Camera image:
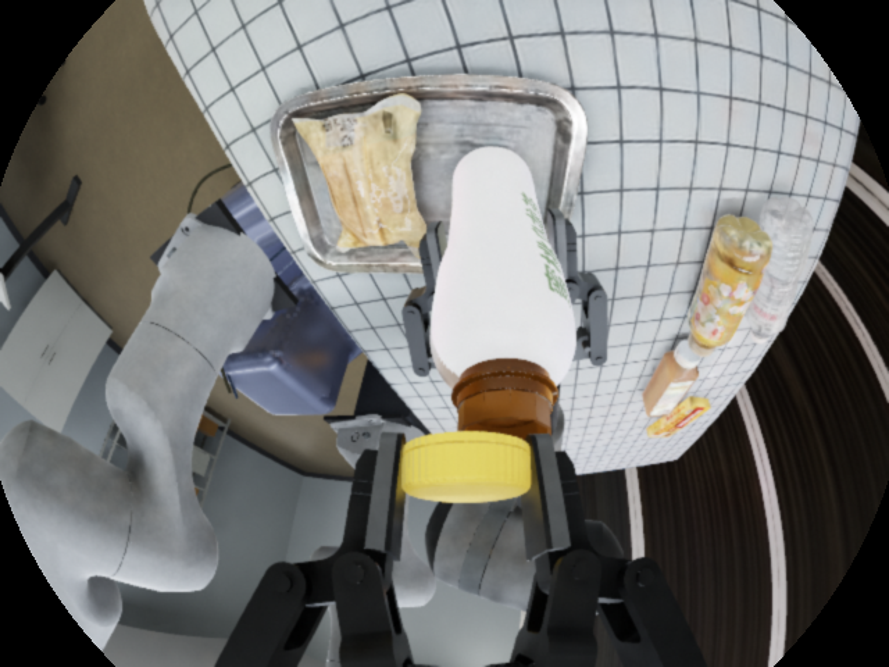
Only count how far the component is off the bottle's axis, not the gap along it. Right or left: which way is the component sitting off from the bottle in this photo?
left
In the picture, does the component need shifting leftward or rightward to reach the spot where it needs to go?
It needs shifting rightward.
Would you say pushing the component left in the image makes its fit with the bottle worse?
Yes
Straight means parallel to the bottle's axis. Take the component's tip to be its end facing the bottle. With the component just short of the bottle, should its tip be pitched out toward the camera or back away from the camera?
Back away from the camera
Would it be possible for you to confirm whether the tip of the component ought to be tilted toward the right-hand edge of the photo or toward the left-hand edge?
It ought to be tilted toward the right-hand edge.
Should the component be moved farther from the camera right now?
Yes
